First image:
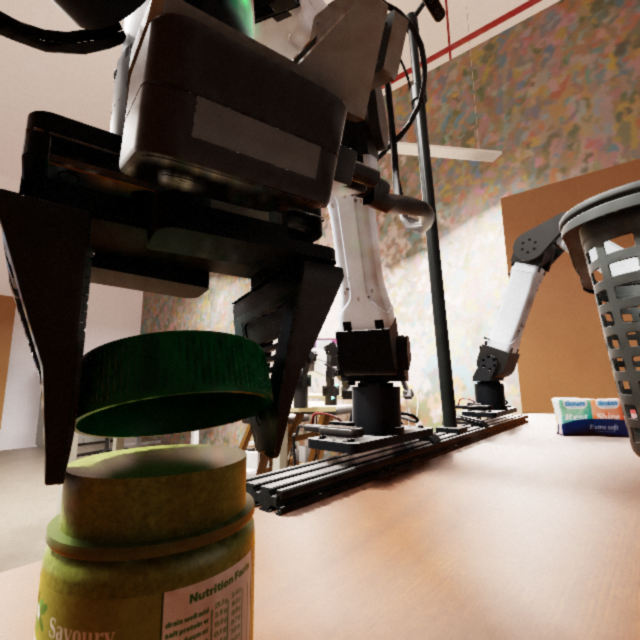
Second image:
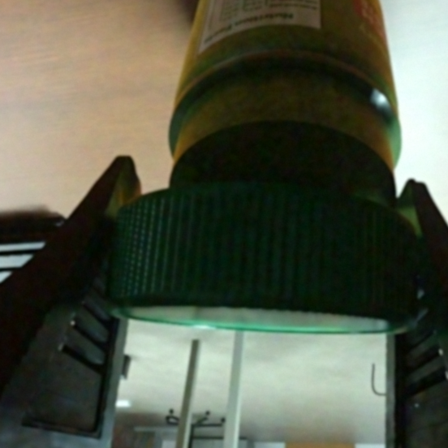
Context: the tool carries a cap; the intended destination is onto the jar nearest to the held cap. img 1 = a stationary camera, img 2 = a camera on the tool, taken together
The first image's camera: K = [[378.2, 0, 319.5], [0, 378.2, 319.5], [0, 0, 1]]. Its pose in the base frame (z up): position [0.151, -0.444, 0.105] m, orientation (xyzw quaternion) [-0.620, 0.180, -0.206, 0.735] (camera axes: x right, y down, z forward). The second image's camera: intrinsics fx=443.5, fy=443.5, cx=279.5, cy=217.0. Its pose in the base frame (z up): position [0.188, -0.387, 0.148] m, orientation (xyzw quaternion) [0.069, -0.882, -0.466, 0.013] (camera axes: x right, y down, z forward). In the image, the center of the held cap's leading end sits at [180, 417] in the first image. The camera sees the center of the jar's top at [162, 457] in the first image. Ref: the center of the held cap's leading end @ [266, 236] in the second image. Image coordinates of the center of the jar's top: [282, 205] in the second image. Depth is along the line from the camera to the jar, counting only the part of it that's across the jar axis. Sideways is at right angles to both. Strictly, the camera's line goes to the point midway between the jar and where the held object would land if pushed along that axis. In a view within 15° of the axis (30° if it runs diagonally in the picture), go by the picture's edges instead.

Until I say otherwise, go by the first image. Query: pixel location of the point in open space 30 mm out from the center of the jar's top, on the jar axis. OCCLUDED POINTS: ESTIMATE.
[167, 373]
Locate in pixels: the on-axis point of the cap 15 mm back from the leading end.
[178, 377]
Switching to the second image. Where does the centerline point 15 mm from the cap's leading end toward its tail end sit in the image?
[262, 300]
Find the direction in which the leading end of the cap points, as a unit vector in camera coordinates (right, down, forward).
[0.05, -0.95, 0.30]
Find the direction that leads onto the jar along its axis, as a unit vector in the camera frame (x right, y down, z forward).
[0.04, -0.82, 0.57]
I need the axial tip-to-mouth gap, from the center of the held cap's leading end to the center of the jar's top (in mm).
14.3
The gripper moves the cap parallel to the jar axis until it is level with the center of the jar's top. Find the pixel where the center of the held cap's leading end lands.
[270, 188]
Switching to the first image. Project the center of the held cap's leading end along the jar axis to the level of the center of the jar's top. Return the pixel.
[178, 459]
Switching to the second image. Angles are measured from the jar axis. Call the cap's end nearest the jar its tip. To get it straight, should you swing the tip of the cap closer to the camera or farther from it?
farther
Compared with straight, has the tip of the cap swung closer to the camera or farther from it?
closer
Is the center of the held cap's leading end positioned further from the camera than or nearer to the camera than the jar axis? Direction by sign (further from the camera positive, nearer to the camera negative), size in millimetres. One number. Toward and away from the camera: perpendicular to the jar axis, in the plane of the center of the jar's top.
-7.0
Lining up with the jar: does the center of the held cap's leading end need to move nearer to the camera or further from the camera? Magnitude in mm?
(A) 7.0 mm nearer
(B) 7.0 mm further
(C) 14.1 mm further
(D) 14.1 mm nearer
B
